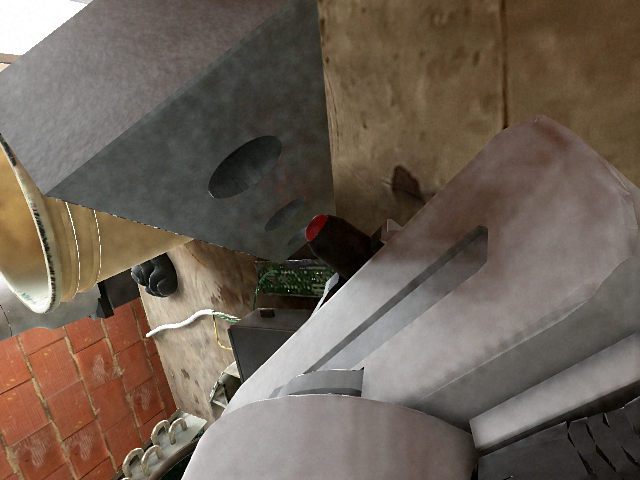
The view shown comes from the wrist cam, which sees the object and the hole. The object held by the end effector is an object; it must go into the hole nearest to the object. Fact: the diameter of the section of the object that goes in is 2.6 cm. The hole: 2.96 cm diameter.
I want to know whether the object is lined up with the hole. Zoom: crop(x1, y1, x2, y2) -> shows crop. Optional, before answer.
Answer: crop(230, 180, 380, 330)
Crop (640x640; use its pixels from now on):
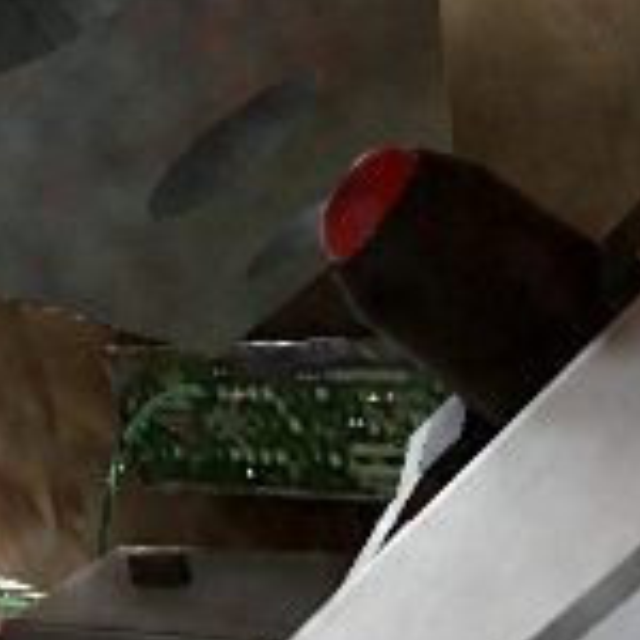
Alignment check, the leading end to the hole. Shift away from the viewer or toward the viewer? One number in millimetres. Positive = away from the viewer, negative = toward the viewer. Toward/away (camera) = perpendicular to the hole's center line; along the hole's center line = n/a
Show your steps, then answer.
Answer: Leading end at (339, 181), hole at (236, 147)
Gap along the axis ≈ 13.1 mm
Pushed straight in, it lands at (276, 104)
Its miss has a component of 8.0 px toward the viewer
Scale that way ≈ 2.0 px/mm
Offset = 8.0 / 2.0 = 4.0 mm
Answer: 4.0
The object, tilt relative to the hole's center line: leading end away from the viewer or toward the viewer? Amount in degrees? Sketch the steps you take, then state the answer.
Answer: If it were straight, the object would be seen about 79° from end-on
It's seen about 96° from end-on
Its back end leans 96 - 79 = 17° away from the viewer, so its leading end points toward the viewer
Answer: Toward, 17 deg
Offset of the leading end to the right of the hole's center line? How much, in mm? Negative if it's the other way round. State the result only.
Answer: 7.6
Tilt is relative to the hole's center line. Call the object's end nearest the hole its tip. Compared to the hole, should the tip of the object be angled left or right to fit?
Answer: Right.
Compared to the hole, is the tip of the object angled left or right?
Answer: Left.
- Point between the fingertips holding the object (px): (585, 328)
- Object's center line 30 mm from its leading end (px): (520, 315)
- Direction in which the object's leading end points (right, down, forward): [-0.80, -0.58, -0.17]
